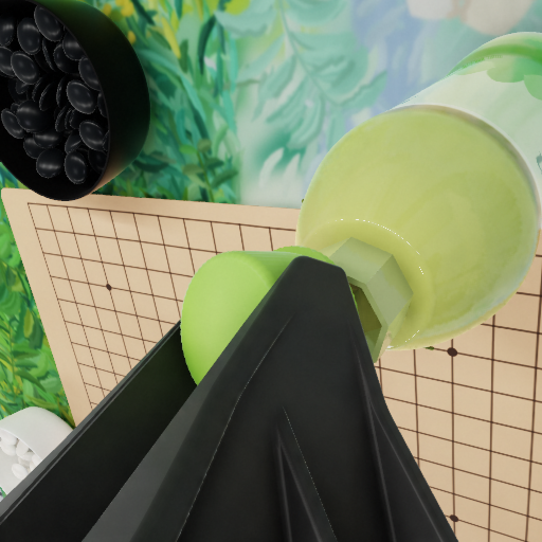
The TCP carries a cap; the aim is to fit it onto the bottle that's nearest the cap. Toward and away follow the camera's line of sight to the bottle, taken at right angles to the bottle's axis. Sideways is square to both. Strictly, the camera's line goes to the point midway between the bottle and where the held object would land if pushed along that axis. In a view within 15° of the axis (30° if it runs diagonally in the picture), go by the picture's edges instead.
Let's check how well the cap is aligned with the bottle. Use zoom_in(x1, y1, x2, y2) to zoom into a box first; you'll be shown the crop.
zoom_in(130, 190, 460, 520)
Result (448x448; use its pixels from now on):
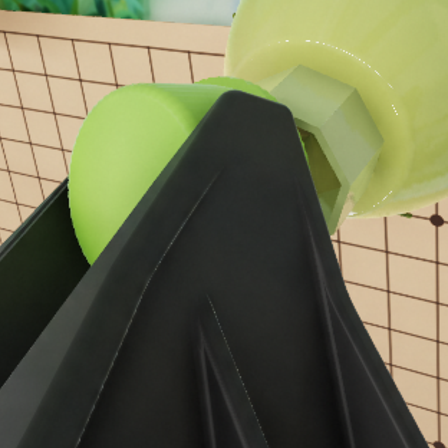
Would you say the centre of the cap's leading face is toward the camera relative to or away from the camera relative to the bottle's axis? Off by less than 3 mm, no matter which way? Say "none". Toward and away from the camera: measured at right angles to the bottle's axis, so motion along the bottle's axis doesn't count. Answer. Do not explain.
none
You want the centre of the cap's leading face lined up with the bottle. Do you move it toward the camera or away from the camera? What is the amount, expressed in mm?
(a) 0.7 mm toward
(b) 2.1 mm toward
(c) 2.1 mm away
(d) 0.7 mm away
d
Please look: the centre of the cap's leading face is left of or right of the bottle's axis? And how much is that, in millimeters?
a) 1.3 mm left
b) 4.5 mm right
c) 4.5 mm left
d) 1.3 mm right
c
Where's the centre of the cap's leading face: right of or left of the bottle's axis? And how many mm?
left, 4.5 mm
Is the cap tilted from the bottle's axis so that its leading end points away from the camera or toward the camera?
away
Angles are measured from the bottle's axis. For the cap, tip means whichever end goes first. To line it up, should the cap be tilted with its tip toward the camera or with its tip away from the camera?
Tilt it 9° with its tip toward the camera.
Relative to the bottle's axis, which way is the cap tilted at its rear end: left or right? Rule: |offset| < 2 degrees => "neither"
left
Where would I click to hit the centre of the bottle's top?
[272, 176]
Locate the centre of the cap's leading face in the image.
[225, 184]
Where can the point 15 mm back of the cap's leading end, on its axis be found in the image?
[153, 191]
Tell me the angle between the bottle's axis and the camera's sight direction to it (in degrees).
40 degrees
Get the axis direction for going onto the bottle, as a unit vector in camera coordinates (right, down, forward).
[0.51, -0.42, 0.75]
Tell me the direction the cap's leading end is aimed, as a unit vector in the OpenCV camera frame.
[0.70, 0.00, 0.71]
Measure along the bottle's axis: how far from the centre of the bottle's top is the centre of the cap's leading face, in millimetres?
9.9 mm
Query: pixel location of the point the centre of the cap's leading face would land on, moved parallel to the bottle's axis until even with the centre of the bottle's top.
[254, 155]
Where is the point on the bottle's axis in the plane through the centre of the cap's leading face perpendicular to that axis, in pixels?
[244, 207]
